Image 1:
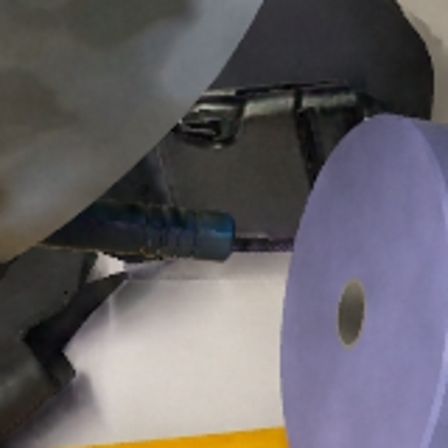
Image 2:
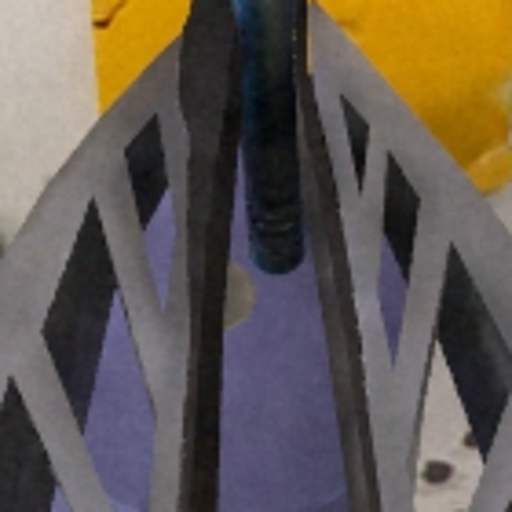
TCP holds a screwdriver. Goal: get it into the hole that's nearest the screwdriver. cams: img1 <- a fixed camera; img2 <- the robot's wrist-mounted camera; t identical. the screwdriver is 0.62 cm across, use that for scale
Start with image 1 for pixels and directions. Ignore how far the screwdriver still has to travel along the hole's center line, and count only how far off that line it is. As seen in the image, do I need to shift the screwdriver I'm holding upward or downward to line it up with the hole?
downward
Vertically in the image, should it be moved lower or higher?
Lower
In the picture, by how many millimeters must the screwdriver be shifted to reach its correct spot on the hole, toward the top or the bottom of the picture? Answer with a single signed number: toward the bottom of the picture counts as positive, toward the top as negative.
+7 mm
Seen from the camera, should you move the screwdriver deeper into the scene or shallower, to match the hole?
Shallower
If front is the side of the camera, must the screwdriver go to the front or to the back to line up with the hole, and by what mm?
To the front, 4 mm.
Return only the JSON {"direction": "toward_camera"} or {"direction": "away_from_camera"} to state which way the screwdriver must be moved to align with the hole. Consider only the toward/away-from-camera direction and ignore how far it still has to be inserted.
{"direction": "toward_camera"}
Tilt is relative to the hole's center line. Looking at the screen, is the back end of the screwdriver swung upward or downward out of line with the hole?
downward
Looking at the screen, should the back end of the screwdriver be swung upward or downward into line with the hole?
upward
